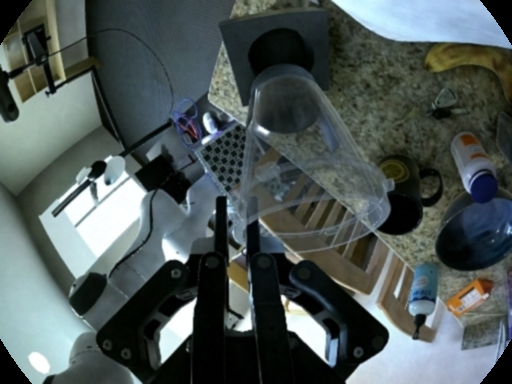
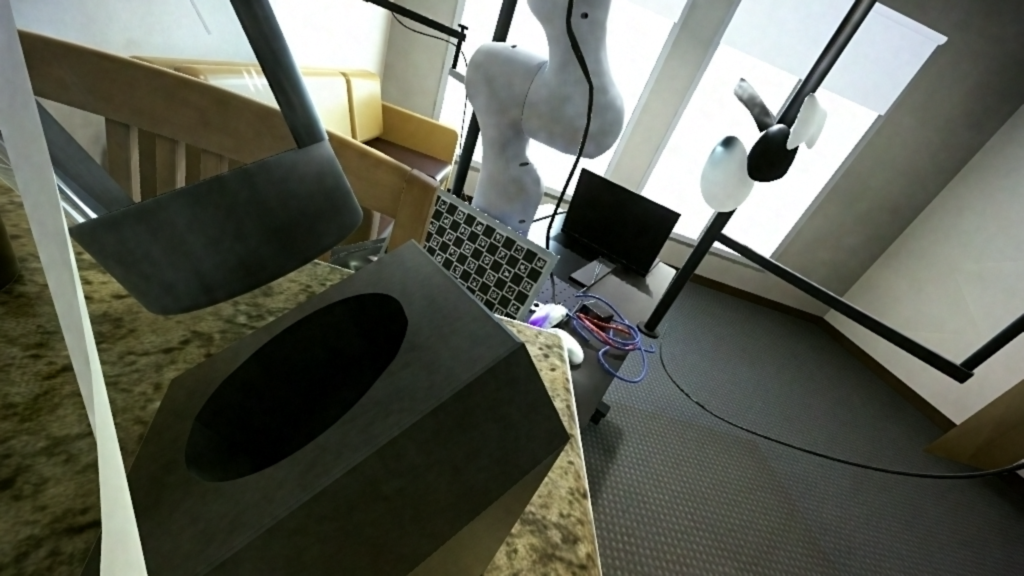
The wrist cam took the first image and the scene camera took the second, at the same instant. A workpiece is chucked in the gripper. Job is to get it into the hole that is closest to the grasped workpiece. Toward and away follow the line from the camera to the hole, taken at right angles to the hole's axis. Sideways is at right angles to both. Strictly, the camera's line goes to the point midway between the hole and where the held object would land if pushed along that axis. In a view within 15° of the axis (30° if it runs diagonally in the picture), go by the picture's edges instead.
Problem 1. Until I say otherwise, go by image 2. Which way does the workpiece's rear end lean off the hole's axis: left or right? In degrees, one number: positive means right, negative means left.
+6
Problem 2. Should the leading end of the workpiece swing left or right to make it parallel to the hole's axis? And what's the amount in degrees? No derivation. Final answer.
6 degrees right
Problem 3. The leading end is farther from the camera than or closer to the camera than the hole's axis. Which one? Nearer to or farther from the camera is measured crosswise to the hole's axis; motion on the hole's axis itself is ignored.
Farther
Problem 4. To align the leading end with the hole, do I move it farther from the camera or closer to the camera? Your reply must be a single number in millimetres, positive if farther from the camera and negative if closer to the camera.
-25.4
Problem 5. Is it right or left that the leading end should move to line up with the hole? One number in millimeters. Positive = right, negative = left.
-16.0
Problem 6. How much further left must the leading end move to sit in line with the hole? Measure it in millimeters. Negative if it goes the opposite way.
+16.0
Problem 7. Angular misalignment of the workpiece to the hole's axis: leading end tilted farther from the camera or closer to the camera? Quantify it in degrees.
1 degree closer
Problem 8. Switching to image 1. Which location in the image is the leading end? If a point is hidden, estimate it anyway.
(284,92)
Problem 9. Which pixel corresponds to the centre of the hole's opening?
(282,58)
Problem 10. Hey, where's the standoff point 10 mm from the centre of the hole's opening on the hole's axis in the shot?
(284,61)
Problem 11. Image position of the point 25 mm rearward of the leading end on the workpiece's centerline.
(287,104)
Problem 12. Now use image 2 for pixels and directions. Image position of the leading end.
(269,257)
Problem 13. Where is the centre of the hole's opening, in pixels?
(302,366)
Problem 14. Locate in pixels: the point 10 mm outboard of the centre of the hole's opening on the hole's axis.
(282,346)
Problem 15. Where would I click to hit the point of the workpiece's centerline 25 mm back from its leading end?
(223,191)
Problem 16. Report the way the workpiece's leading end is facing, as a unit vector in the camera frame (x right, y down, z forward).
[0.28, 0.83, 0.49]
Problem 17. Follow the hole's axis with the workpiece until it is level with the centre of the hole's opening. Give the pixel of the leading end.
(321,316)
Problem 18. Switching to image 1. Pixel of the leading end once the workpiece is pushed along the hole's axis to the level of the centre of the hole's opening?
(278,81)
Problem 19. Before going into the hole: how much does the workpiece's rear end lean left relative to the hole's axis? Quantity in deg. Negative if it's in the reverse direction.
+6
